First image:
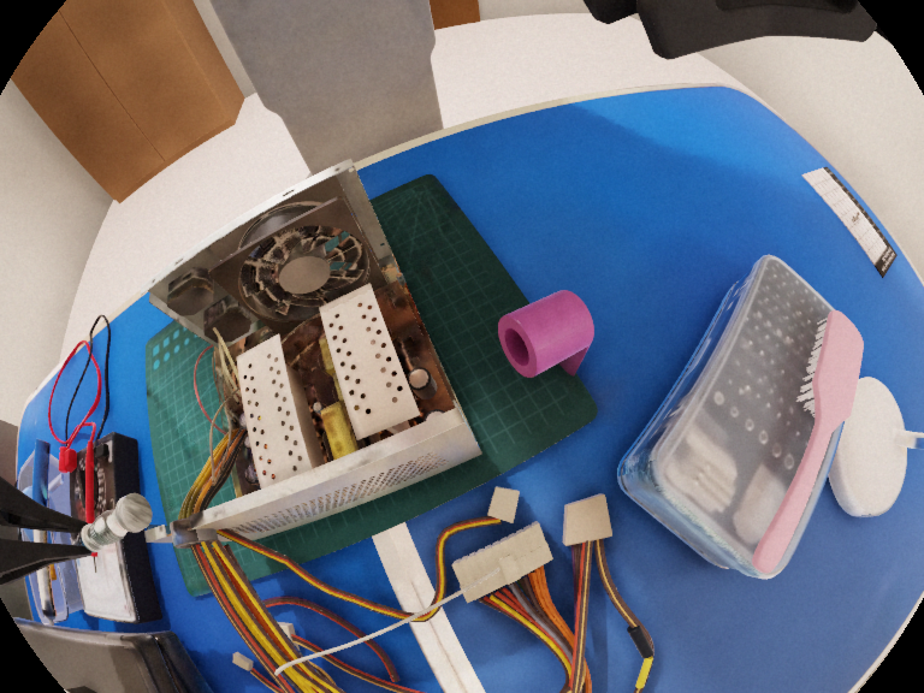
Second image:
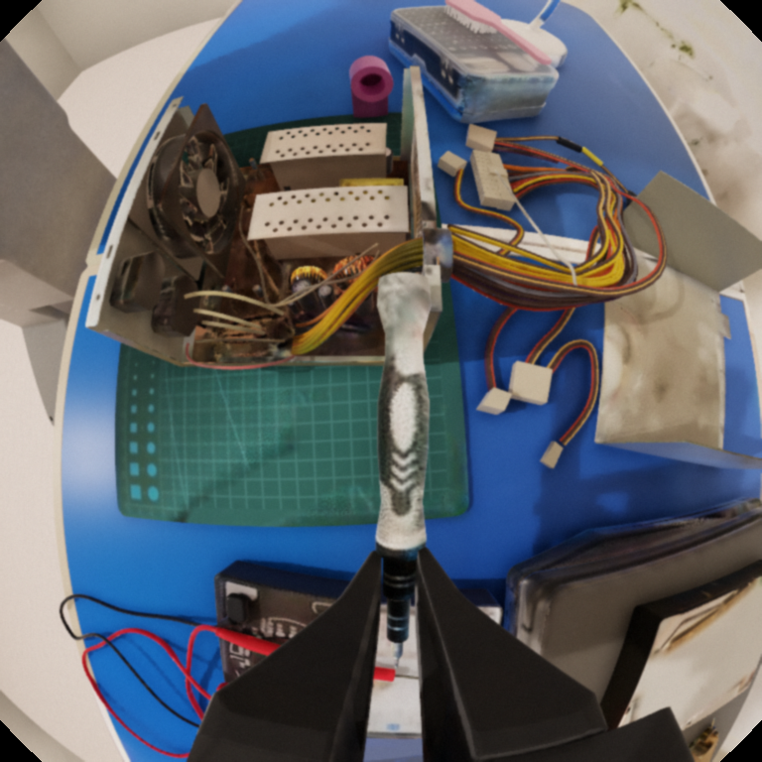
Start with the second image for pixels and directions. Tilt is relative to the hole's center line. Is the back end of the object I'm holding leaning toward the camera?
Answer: No.
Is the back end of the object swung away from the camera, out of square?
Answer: Yes
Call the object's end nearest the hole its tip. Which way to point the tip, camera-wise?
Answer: Away from the camera.
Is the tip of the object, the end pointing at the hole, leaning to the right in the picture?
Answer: Yes
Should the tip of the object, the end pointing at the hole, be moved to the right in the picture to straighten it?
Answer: No
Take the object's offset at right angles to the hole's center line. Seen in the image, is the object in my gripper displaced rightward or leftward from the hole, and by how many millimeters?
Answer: Leftward, 3.8 mm
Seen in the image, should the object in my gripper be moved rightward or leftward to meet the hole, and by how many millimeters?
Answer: Rightward, 3.8 mm
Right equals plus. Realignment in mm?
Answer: 3.8 mm
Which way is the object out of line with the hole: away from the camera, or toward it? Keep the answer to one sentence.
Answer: It is out of line toward the camera.
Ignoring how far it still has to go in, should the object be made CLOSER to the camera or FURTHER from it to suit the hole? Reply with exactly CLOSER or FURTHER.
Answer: FURTHER
